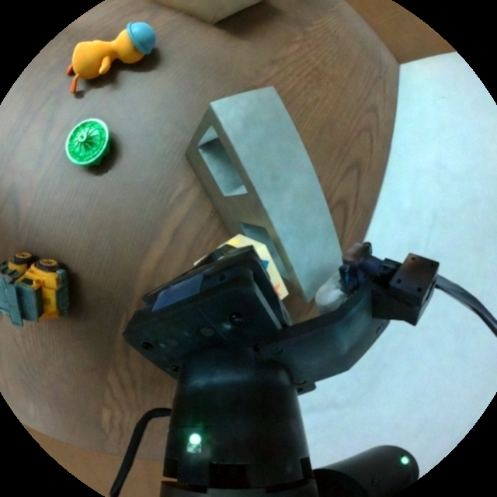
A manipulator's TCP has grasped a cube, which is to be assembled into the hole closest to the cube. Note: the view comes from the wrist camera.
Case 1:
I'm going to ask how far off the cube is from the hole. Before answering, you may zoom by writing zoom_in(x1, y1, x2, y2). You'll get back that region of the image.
zoom_in(220, 210, 370, 360)
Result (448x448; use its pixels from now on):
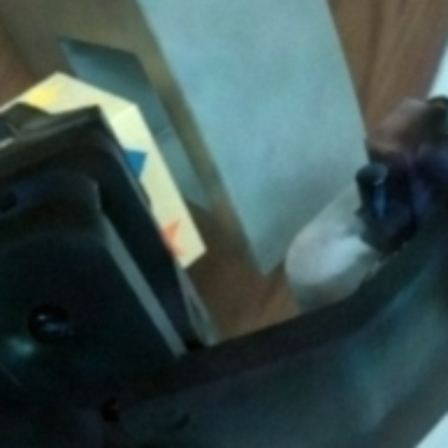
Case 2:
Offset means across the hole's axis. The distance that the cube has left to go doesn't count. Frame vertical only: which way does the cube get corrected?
Toward the top
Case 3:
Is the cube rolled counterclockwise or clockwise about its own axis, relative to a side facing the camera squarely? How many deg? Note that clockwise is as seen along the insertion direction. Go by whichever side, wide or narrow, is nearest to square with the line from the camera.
clockwise, 30°
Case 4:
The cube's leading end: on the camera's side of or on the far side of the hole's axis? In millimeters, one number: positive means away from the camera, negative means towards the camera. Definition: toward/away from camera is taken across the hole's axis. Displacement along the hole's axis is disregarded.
2.9
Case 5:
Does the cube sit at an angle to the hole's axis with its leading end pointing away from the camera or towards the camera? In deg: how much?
towards, 1°
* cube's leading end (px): (130, 156)
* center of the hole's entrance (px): (129, 118)
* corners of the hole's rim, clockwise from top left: (54, 35), (136, 52), (214, 214), (124, 163)
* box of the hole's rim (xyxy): [54, 35, 214, 214]
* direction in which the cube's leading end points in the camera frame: [0.80, -0.55, 0.23]
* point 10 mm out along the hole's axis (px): (101, 138)
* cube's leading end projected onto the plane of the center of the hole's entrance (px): (145, 145)
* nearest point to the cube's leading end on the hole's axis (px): (114, 129)
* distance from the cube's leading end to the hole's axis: 9.2 mm
